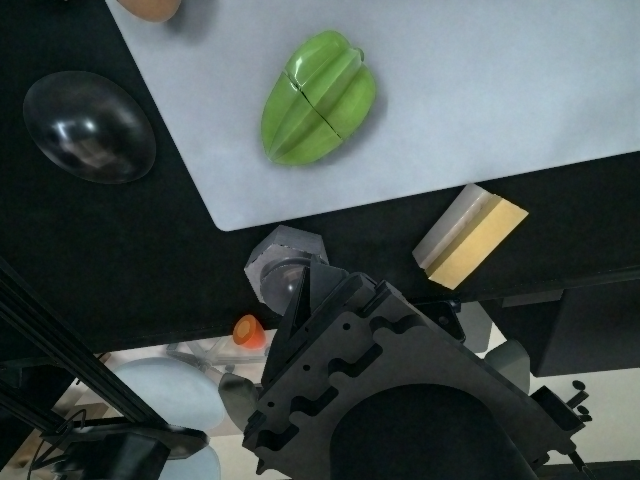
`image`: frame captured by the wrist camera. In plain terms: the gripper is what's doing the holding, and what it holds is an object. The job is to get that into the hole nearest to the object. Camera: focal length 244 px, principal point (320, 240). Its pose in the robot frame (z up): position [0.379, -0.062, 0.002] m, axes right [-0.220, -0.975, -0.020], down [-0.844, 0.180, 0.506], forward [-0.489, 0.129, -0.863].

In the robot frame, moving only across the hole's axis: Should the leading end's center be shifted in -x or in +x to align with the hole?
-x

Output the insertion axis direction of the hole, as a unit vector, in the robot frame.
[0.00, 0.00, -1.00]

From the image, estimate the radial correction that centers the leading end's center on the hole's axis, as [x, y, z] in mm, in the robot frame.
[-14.3, 15.6, 0.0]

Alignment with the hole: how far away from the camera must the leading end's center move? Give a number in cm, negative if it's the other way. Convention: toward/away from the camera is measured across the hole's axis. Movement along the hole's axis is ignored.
1.94

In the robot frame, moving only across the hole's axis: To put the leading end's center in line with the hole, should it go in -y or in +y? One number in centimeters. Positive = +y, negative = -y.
1.56

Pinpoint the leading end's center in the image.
(300, 269)

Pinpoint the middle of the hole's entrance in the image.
(288, 280)

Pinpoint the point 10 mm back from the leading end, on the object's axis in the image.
(299, 278)

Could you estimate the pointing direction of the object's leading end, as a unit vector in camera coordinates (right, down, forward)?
[0.03, -0.53, 0.85]

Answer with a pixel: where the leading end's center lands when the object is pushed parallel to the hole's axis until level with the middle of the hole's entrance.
(301, 264)
